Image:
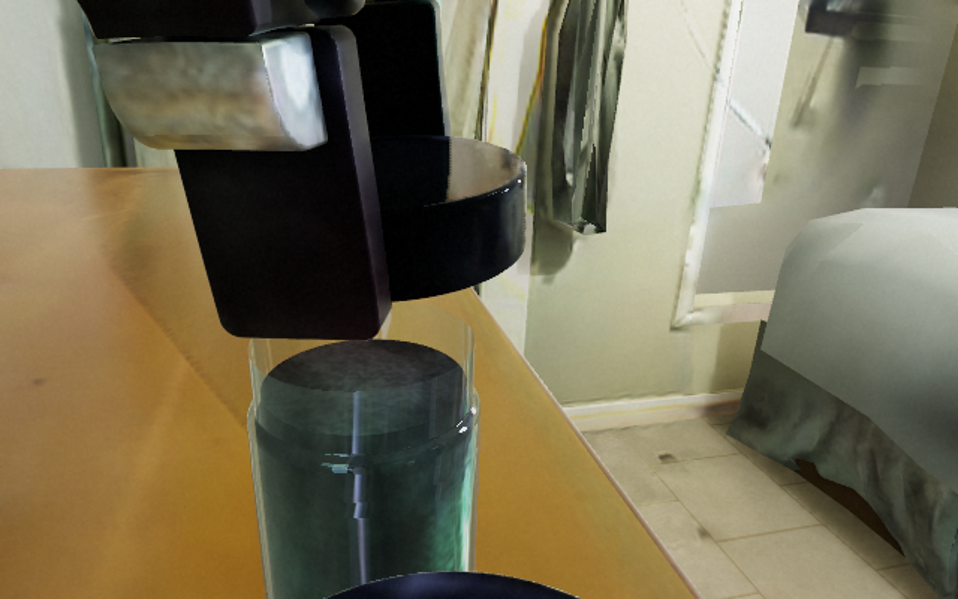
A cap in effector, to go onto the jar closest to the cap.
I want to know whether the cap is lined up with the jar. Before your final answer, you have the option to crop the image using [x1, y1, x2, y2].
[140, 0, 680, 540]
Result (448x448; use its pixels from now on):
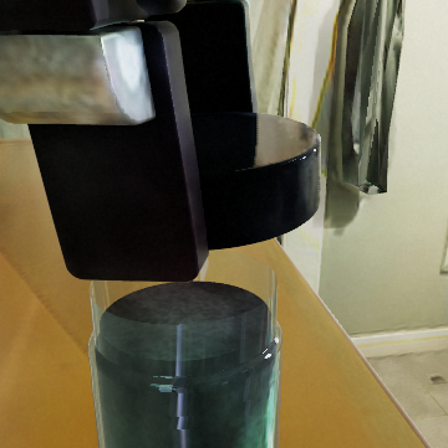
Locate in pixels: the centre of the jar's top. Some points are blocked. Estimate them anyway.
x=187, y=315
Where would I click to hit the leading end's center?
x=208, y=200
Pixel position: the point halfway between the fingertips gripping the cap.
x=186, y=216
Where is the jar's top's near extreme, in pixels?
x=186, y=361
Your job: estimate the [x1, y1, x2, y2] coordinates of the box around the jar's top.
[98, 280, 271, 360]
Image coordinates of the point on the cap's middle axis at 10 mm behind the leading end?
x=204, y=152
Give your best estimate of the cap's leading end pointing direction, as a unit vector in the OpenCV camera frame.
[0.02, 0.89, 0.46]
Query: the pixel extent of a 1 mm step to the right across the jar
4.7
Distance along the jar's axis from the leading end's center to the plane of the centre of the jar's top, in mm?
26.2 mm
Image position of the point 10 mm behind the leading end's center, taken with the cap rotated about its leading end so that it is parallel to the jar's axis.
x=207, y=150
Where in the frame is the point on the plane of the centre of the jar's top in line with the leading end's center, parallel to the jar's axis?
x=210, y=317
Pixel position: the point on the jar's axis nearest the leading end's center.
x=183, y=199
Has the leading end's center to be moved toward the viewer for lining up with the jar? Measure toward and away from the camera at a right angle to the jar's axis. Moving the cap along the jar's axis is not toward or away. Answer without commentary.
No
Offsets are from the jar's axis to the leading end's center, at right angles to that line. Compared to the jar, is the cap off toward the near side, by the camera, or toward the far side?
Toward the near side, 1.6 mm.
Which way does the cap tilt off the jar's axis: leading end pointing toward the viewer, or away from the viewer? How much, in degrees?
Away, 6°
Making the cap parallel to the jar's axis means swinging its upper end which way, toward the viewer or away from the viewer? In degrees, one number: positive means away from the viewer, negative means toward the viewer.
+6
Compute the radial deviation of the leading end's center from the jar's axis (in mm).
5.3 mm
